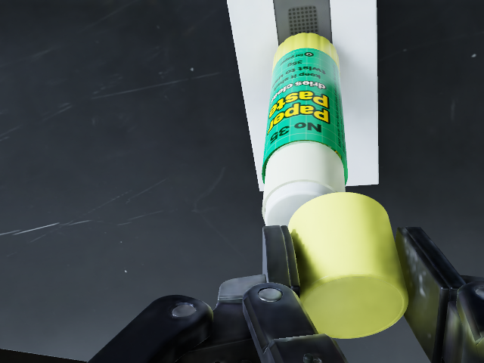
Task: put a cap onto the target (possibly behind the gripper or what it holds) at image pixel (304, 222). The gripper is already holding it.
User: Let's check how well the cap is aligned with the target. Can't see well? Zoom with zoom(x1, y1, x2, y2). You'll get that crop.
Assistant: zoom(220, 103, 480, 363)
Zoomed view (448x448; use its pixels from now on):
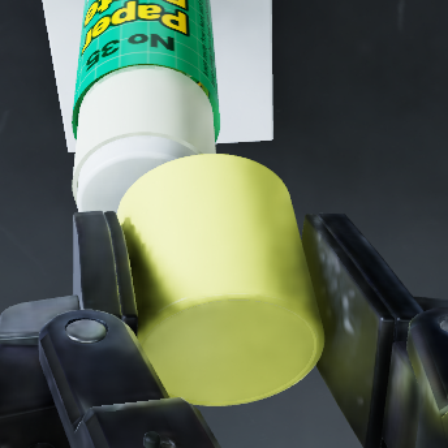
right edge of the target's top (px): [214, 206]

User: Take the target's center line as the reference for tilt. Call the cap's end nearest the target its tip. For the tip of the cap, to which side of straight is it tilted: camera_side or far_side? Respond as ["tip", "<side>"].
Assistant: ["tip", "camera_side"]

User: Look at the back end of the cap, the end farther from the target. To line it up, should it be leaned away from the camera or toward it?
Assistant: Toward it
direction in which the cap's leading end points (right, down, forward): [0.00, -0.67, 0.74]
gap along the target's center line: 5.6 mm
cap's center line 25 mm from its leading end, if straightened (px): [209, 325]
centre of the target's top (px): [144, 206]
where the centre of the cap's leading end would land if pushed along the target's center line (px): [201, 194]
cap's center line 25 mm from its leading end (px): [223, 333]

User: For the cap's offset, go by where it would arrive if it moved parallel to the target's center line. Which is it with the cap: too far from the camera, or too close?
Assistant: Too close to the camera, 2.8 mm.

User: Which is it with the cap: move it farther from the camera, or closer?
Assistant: Move it farther from the camera, 2.8 mm.

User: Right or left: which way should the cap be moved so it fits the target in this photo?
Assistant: left

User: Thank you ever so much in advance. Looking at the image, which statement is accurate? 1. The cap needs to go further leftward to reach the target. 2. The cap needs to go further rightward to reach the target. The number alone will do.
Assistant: 1
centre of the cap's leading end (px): [203, 216]

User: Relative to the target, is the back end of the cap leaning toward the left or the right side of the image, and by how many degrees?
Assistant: Toward the right side, 5 degrees
